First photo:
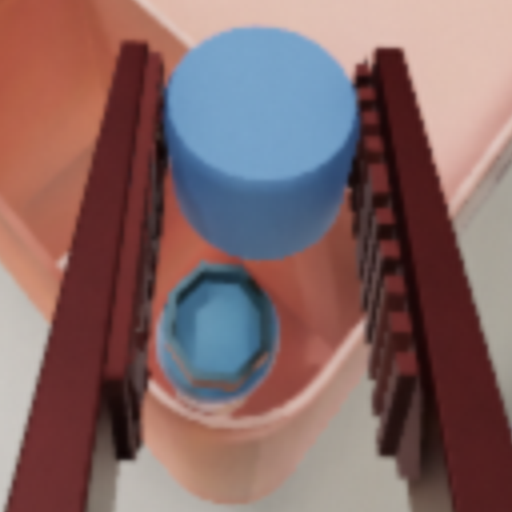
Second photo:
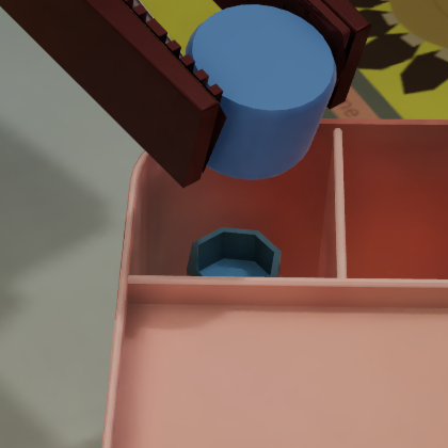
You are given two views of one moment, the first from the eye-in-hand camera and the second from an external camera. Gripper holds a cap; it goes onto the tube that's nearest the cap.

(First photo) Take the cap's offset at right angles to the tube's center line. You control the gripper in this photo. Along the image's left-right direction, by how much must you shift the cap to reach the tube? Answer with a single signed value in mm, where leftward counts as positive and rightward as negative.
+6 mm

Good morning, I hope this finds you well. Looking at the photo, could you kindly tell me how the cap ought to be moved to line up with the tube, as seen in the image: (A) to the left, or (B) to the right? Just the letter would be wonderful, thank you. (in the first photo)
A

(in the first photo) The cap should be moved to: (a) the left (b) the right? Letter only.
a

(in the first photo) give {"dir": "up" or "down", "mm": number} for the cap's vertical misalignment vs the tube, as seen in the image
{"dir": "up", "mm": 8}

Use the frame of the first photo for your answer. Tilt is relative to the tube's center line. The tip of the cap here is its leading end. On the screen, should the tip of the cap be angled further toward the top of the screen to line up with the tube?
Yes

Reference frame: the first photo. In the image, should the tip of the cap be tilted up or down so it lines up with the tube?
up
